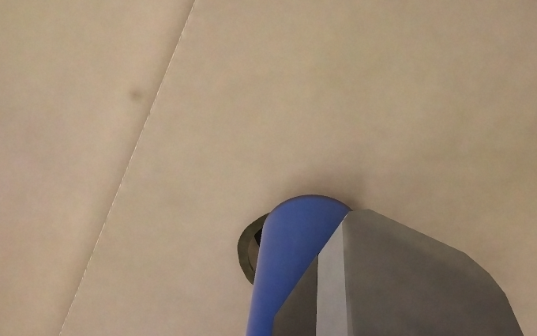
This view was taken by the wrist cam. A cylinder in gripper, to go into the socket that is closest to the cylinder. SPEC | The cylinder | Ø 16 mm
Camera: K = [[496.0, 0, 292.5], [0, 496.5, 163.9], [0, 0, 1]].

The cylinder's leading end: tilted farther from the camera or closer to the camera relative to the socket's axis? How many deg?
1° closer
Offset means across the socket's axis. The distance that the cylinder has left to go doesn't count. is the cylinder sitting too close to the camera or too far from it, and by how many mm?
too close to the camera, 10 mm
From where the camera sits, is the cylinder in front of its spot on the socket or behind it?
in front
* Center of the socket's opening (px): (297, 258)
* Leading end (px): (312, 234)
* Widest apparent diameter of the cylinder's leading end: 101 px
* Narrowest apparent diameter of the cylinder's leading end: 79 px
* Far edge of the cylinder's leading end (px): (309, 272)
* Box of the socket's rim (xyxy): [247, 217, 347, 295]
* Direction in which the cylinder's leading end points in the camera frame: [0.05, -0.51, 0.86]
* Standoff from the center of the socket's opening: 6 mm
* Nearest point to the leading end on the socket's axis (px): (295, 280)
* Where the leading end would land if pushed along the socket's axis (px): (313, 213)
